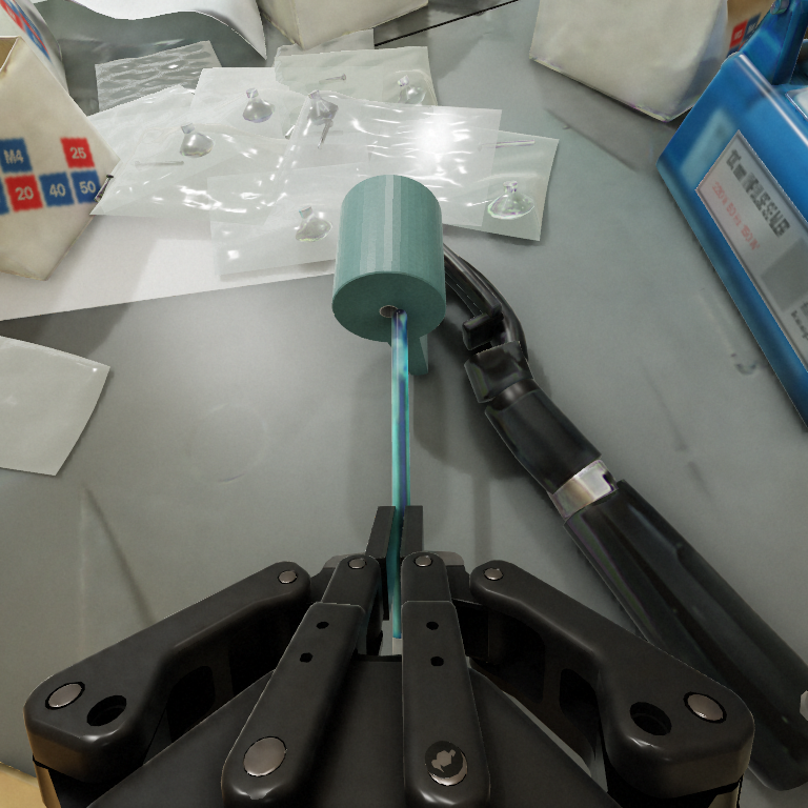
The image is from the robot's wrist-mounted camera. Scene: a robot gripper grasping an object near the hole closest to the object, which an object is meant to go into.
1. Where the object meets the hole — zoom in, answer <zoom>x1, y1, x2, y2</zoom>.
<zoom>350, 280, 460, 390</zoom>
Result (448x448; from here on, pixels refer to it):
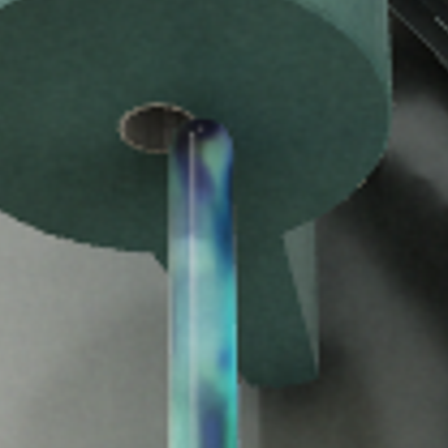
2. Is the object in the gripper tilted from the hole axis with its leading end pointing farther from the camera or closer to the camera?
closer
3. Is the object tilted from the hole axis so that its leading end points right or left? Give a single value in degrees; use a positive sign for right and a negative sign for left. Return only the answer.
-1
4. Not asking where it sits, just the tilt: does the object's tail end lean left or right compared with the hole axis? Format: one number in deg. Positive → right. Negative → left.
1
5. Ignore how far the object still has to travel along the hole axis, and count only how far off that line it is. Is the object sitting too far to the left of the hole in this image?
No
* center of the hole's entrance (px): (159, 129)
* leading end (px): (200, 131)
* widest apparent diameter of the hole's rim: 73 px
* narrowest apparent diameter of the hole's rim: 44 px
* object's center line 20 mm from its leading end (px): (202, 290)
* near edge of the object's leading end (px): (201, 114)
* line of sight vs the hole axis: 53°
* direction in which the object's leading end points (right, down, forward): [-0.01, -0.94, 0.34]
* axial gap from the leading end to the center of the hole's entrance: 0.3 mm
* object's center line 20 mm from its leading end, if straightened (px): (199, 282)
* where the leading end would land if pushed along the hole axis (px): (200, 129)
